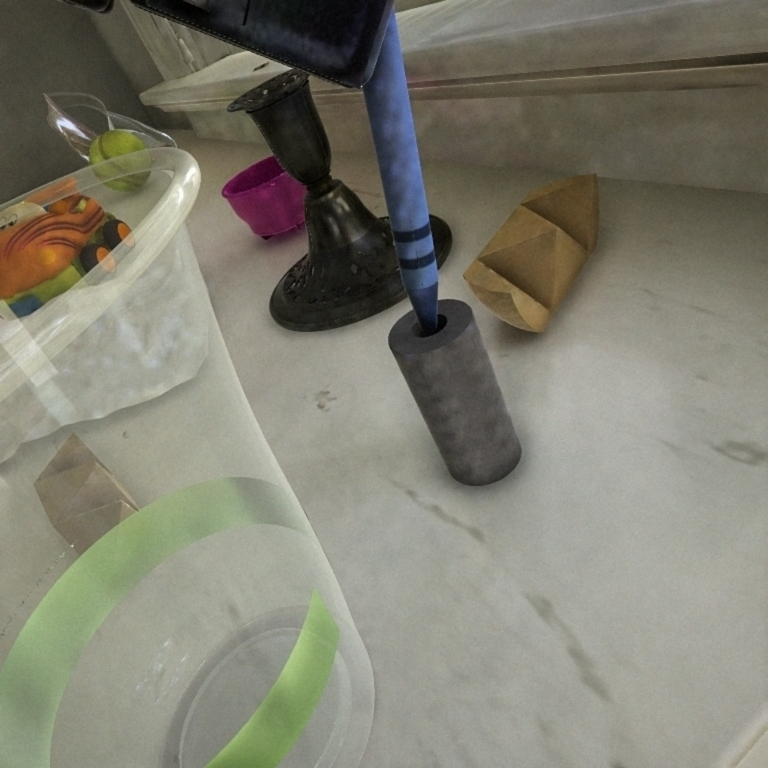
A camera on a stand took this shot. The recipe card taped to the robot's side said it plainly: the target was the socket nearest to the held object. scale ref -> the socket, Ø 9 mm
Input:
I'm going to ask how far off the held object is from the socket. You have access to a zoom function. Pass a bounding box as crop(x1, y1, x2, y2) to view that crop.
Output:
crop(290, 180, 530, 420)
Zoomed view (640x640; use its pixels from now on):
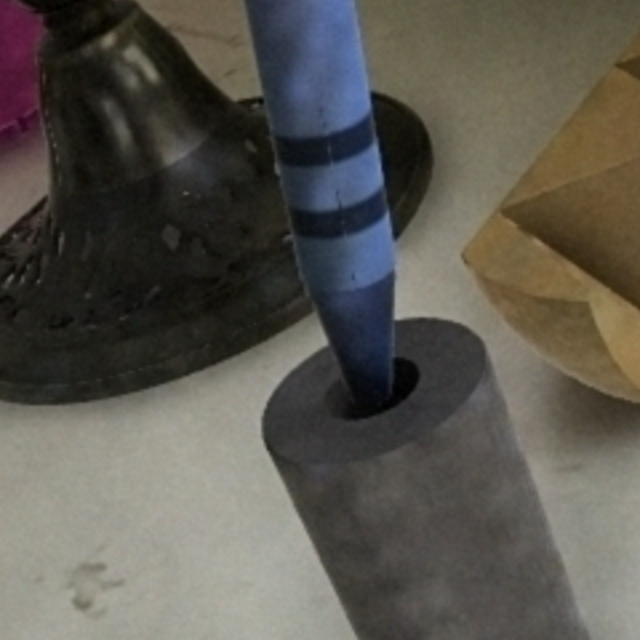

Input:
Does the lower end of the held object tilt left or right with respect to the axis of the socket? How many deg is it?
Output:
left, 10 deg

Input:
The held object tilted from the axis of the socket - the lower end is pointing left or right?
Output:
left

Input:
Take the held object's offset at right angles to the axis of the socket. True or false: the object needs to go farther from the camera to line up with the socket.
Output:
True

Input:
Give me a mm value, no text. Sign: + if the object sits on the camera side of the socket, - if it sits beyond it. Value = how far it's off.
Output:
5

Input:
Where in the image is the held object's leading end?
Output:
(372, 398)

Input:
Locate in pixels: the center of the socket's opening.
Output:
(371, 388)

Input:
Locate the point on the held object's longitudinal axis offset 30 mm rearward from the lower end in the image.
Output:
(309, 58)

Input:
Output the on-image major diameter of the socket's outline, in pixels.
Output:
101 px

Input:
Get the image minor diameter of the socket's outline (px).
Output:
53 px

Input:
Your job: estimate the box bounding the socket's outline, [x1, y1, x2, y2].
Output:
[324, 357, 419, 420]

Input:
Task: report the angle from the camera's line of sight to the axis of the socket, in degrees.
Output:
59 deg

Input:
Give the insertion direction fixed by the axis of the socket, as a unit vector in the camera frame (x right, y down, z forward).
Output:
[0.37, 0.73, 0.57]

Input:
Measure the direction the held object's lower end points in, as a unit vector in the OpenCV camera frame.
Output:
[0.20, 0.79, 0.58]

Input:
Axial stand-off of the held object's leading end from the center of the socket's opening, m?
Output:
0.002 m

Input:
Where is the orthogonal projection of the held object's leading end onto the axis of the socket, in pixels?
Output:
(363, 367)

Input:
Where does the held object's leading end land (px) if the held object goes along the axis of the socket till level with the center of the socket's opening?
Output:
(380, 419)
